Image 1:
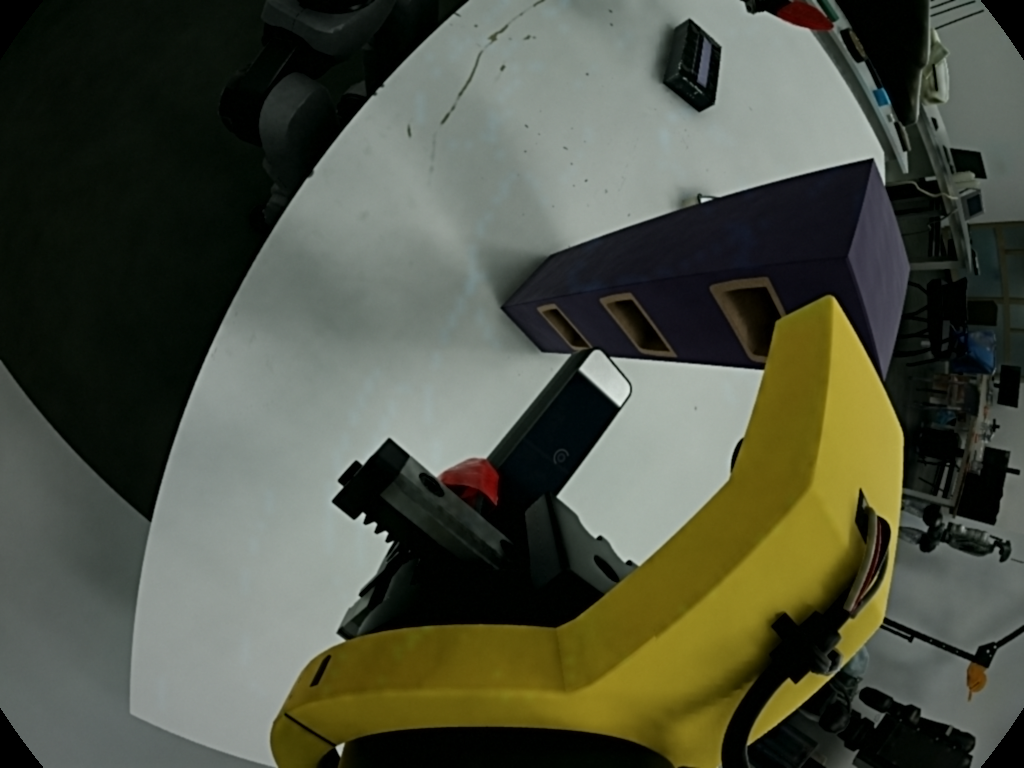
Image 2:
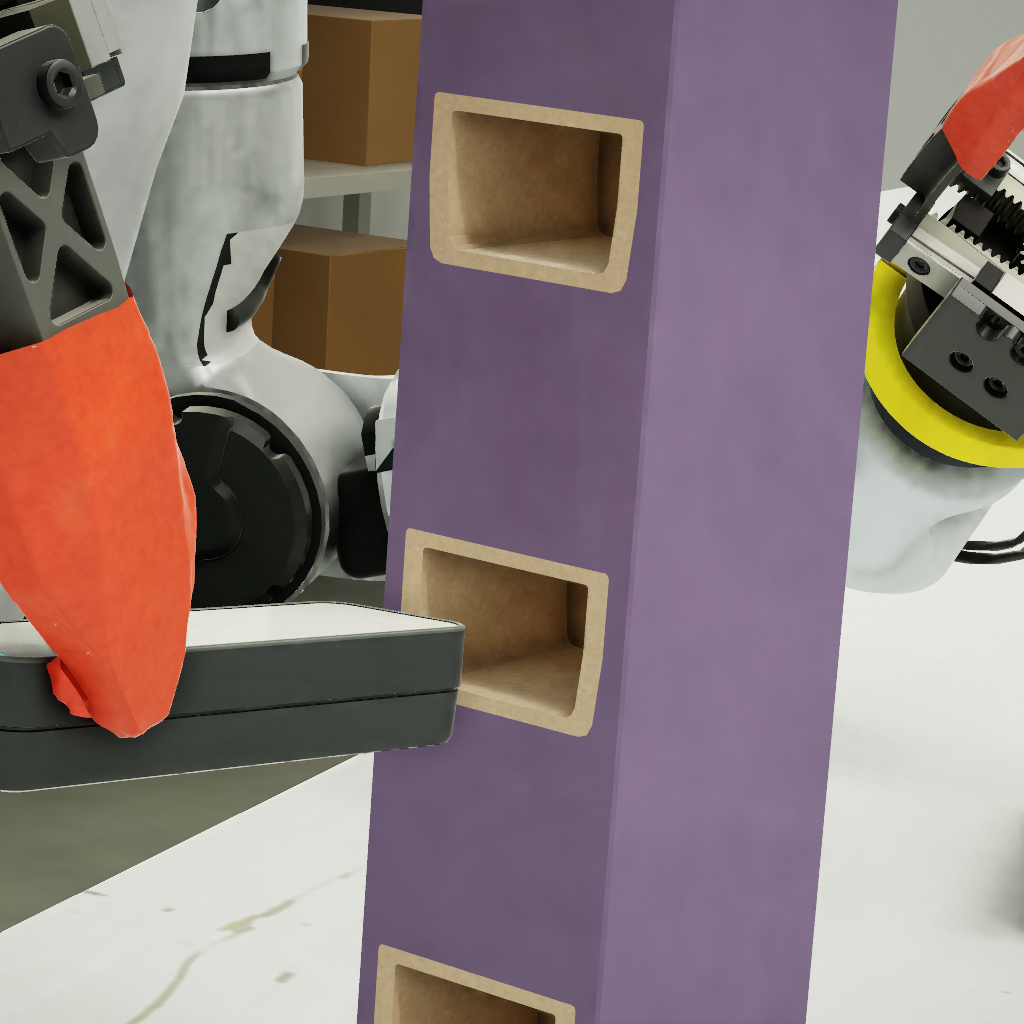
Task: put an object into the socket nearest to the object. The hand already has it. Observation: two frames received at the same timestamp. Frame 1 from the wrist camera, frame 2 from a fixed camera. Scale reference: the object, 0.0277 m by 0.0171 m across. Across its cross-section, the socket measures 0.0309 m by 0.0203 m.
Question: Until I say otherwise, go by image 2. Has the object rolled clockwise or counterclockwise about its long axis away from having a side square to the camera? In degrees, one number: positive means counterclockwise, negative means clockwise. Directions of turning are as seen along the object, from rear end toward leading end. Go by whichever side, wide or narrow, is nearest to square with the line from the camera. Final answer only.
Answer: -12

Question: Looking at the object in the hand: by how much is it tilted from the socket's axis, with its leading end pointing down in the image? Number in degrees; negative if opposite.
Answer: +5

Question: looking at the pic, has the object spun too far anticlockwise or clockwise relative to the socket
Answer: anticlockwise

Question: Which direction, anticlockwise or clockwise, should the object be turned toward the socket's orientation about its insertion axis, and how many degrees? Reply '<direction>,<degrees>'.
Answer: clockwise,4

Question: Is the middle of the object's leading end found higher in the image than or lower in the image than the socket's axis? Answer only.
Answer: lower

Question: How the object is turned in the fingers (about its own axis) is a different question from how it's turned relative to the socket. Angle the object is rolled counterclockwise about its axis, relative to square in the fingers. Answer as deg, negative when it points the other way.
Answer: -10
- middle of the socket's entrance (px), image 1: [637, 326]
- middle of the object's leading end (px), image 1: [605, 366]
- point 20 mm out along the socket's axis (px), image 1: [611, 359]
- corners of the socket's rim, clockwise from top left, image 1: [603, 302], [631, 299], [670, 351], [641, 350]
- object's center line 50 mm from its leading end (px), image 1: [534, 458]
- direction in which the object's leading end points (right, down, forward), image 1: [0.62, -0.73, 0.28]
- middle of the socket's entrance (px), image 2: [499, 632]
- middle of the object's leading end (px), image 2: [401, 670]
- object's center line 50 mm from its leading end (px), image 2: [154, 691]
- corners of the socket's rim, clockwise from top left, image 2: [423, 546], [588, 585], [578, 721], [414, 678]
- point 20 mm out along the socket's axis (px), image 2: [413, 652]
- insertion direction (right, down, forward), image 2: [0.61, -0.12, 0.78]
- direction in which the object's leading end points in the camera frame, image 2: [0.63, -0.02, 0.78]
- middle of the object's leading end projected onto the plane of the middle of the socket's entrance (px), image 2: [503, 646]
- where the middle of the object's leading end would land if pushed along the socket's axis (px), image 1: [635, 328]

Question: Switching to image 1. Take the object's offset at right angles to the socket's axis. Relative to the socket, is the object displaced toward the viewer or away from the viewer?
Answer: Away from the viewer
